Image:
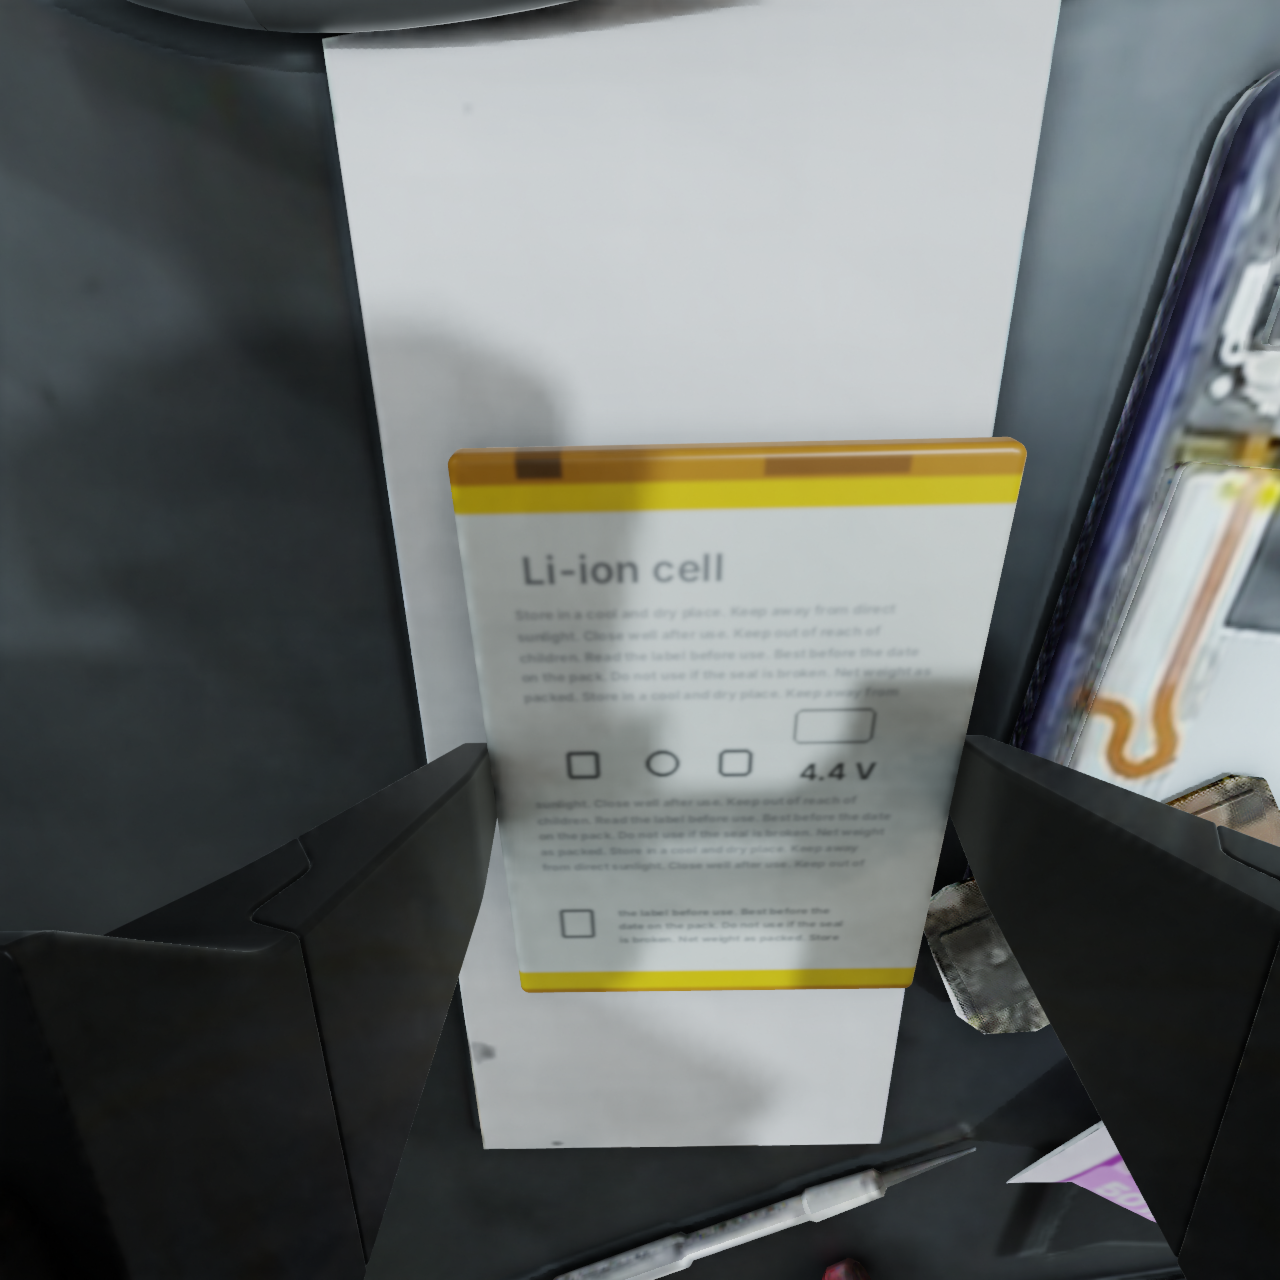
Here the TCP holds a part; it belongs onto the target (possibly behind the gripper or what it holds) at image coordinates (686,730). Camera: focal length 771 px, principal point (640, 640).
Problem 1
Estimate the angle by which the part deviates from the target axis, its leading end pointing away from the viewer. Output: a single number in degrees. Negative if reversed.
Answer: -5.3
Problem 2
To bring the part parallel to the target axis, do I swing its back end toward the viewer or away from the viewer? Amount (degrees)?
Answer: 5.3 degrees toward
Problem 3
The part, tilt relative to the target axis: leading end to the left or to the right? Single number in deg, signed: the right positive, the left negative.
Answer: 1.5
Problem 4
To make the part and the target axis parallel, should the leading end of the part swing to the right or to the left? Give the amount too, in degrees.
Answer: 1.5 degrees left
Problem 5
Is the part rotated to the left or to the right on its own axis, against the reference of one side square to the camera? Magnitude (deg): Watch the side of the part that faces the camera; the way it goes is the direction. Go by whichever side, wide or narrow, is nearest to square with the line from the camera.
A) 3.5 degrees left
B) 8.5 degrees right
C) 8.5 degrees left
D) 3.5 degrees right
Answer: B
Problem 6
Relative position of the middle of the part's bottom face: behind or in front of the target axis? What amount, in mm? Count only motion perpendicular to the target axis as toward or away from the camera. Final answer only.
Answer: 9.9 mm in front
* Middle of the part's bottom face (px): (721, 757)
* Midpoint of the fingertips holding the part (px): (710, 775)
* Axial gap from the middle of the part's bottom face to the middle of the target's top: 26.6 mm
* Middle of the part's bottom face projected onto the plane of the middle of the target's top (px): (705, 676)
